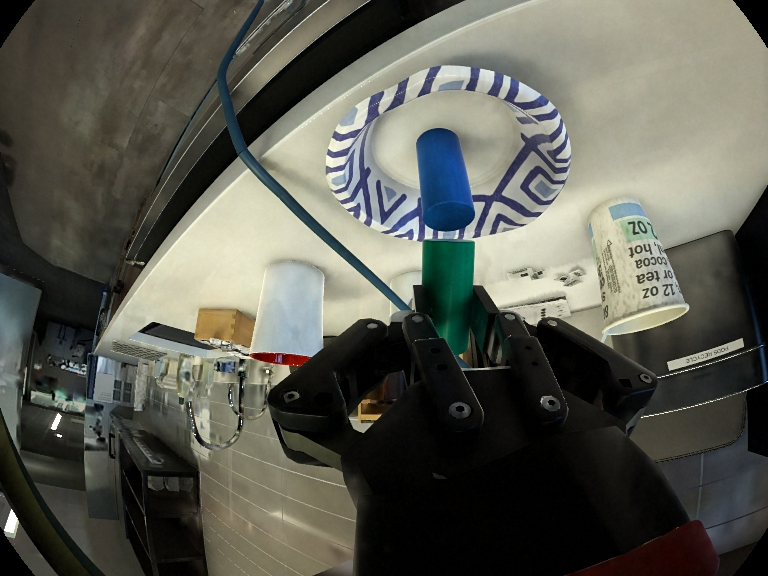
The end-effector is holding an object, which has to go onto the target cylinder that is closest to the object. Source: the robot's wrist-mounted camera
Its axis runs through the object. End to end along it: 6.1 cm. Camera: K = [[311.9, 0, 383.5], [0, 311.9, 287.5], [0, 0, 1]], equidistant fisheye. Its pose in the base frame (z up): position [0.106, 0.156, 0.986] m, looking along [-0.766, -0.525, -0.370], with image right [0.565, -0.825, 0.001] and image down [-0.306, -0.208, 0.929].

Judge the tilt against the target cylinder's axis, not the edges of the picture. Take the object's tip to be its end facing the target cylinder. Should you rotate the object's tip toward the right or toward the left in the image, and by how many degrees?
Toward the left, 8°
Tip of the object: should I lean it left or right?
Left.
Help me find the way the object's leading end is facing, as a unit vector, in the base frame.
[0.46, 0.32, -0.83]
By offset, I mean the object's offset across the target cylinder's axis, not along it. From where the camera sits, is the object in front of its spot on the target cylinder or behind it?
behind
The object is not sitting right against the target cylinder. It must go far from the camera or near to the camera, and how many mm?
Near to the camera, by 1.7 mm.
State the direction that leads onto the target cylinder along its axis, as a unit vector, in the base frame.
[0.00, 0.00, -1.00]
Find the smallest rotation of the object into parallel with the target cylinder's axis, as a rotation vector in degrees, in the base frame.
[-19, 28, 0]
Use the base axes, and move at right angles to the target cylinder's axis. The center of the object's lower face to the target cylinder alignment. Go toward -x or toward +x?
+x
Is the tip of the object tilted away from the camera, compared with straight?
No
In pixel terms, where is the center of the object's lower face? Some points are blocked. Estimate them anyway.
x=448, y=239
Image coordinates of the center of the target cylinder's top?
x=449, y=218
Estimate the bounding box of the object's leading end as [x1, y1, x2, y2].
[422, 238, 475, 241]
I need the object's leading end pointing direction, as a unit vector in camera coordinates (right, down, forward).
[0.00, -0.98, -0.21]
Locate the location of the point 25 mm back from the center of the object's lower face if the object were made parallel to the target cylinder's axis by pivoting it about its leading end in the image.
x=453, y=283
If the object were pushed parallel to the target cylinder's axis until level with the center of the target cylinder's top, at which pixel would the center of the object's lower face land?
x=446, y=220
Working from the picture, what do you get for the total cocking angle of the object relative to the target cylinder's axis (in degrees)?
34
